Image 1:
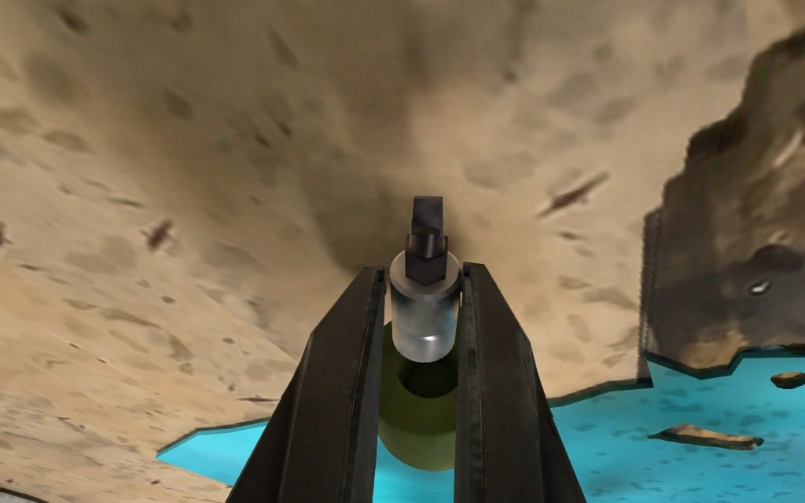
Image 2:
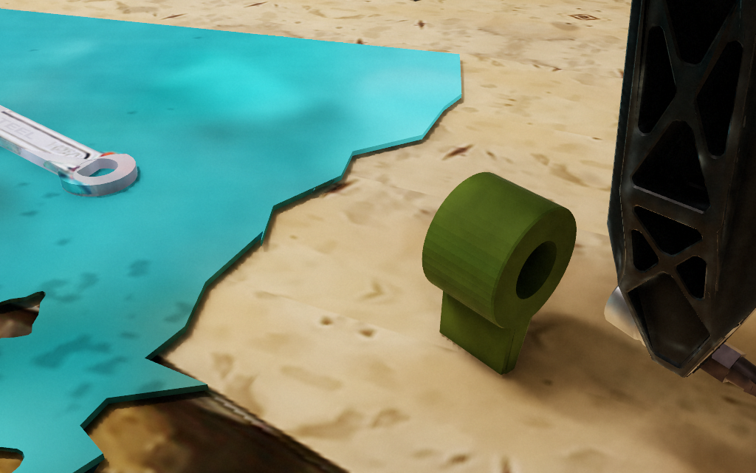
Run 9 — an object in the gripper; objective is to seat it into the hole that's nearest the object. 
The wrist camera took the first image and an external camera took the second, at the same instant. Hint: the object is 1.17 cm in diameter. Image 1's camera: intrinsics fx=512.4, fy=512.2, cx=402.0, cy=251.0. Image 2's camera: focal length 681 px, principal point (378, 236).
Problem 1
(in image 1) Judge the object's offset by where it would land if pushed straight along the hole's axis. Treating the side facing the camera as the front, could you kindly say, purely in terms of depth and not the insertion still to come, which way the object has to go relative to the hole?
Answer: Toward the back

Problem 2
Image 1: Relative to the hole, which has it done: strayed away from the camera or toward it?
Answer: toward

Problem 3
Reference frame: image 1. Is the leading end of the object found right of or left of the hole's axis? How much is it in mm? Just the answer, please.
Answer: 1 mm left

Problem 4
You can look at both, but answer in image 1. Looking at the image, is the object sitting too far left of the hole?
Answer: Yes

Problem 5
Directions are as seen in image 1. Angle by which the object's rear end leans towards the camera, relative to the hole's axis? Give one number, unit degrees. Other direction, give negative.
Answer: -1.1

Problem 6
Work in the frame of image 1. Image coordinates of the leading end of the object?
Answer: (423, 336)

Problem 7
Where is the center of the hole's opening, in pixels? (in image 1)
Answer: (430, 366)

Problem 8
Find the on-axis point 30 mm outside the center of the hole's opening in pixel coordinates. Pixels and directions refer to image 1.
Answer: (422, 285)

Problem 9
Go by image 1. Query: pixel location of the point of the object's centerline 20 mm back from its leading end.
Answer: (426, 267)

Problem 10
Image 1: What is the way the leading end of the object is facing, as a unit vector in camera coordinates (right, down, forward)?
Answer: [0.01, 0.67, 0.74]

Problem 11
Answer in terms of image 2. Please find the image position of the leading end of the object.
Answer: (620, 296)

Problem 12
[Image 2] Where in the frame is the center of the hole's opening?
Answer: (536, 270)

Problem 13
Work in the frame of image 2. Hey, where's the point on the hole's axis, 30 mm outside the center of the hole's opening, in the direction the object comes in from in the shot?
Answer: (654, 336)

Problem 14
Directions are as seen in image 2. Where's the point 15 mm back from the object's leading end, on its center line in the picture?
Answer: (684, 336)

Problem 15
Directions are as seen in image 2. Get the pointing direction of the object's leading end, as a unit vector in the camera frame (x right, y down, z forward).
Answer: [-0.62, -0.48, 0.62]

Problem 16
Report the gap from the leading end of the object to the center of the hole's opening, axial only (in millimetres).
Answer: 21

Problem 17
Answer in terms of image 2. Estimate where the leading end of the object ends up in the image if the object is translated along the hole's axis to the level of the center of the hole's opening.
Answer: (540, 252)

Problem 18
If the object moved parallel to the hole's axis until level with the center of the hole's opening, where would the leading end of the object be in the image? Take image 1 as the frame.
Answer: (429, 386)
